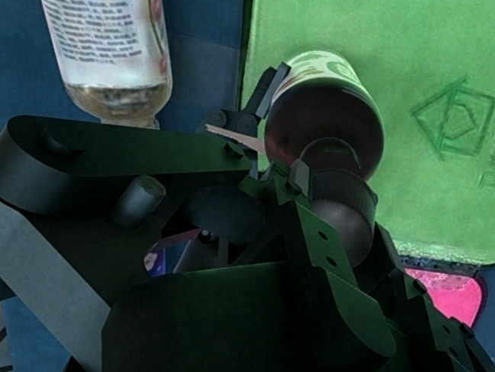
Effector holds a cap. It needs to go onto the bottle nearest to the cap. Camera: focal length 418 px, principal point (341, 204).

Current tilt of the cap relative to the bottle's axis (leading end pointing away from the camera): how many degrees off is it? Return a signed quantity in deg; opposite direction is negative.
-4

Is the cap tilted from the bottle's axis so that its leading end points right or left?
right

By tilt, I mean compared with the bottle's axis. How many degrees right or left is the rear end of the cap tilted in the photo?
12° left.

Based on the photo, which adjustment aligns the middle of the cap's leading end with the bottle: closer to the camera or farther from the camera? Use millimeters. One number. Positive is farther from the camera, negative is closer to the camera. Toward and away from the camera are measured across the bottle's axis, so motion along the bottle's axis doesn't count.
-0.6

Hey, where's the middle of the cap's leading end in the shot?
(334, 204)

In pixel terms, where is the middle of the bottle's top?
(331, 182)

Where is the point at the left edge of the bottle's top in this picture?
(298, 188)

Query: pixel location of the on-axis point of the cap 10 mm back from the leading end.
(330, 218)

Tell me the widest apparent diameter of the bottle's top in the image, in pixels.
65 px

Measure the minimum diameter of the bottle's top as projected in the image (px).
59 px

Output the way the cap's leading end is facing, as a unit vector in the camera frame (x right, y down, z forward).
[0.10, -0.53, 0.84]

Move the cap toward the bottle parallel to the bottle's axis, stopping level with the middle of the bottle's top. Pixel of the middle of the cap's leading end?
(330, 183)

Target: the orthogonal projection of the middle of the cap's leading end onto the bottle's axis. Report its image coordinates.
(334, 203)

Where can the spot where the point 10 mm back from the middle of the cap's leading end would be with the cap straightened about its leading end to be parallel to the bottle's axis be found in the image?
(336, 216)

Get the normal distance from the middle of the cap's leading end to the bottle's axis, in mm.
0.7 mm
